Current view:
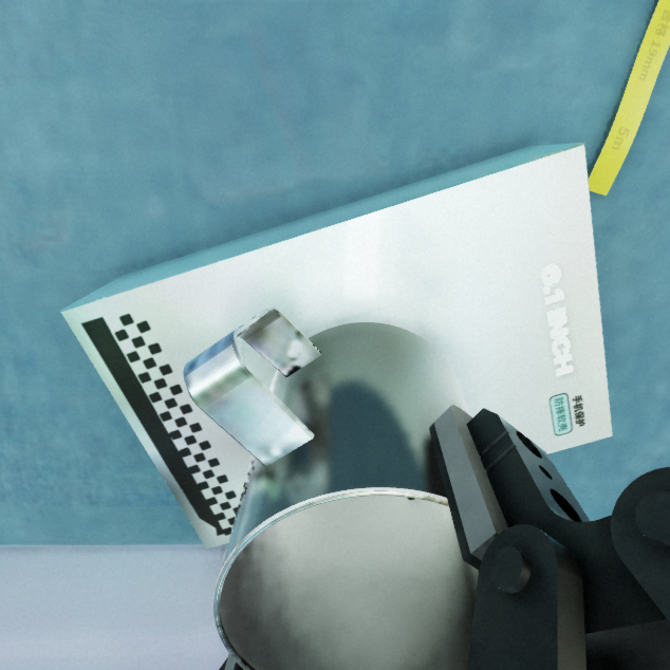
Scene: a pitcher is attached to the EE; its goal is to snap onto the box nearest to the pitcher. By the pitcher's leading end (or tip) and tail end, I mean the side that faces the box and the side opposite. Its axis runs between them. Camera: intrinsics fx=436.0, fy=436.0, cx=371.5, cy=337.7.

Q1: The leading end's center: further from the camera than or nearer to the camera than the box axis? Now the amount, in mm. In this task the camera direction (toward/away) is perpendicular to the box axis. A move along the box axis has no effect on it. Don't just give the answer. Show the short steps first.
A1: Leading end at [364, 409], box at [364, 380]
Gap along the axis ≈ 9.9 mm
Pushed straight on, it lands at [363, 395]
Its miss has a component of 15.4 px further from the camera
Scale that way ≈ 2.27 px/mm
Offset = 15.4 / 2.27 = 6.8 mm
=> further, 6.8 mm
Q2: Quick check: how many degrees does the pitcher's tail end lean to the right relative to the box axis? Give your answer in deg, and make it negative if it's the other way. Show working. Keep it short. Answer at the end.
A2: Leading end at [364, 409]
50 mm back along its center line: [370, 510]
If it were straight, that would be at [372, 509]
The difference has a component of 2.5 px to the left
At about 3.78 px/mm, that's 2.5 / 3.78 = 0.7 mm
Its tail end leans asin(0.7 / 50) = 1° that way, so its leading end points to the right
=> -1
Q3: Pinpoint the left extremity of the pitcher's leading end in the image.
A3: [270, 416]
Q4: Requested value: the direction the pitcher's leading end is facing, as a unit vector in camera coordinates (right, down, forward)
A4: [-0.04, -0.39, 0.92]
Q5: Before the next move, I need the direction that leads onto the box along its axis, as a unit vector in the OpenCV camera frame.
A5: [-0.06, -0.38, 0.92]
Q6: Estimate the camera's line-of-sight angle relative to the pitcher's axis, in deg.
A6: 32°
